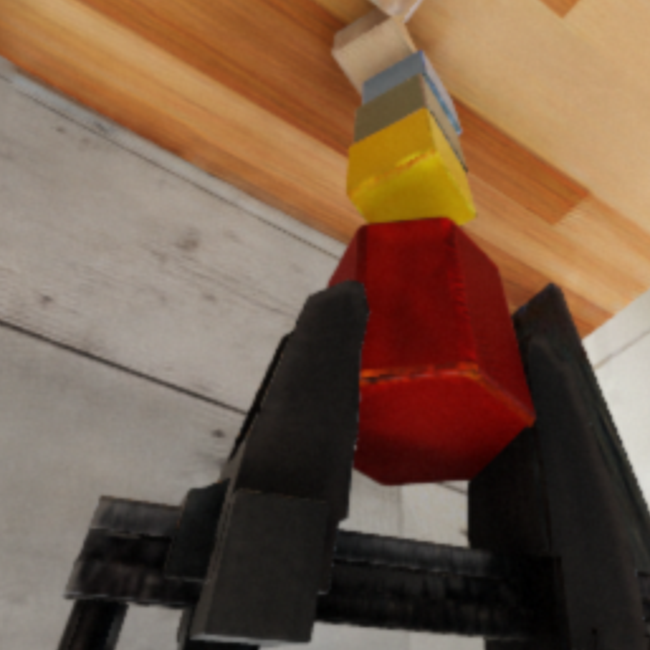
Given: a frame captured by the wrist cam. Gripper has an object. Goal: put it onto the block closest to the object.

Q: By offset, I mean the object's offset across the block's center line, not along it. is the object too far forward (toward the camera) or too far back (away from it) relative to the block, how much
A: too far back, 2.0 mm
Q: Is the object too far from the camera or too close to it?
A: Too far from the camera, by 2.0 mm.
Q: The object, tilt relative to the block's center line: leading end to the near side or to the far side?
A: Near side
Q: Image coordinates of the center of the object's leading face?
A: (412, 276)
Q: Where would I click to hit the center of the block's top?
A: (412, 207)
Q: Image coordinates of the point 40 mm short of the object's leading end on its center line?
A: (422, 432)
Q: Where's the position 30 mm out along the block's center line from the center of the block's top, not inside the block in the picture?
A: (421, 279)
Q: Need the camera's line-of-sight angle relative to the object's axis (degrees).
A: 46°
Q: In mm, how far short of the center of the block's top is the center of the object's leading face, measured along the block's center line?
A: 26.2 mm
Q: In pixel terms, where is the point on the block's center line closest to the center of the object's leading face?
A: (420, 269)
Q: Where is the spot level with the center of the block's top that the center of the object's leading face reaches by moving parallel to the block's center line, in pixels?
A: (406, 213)
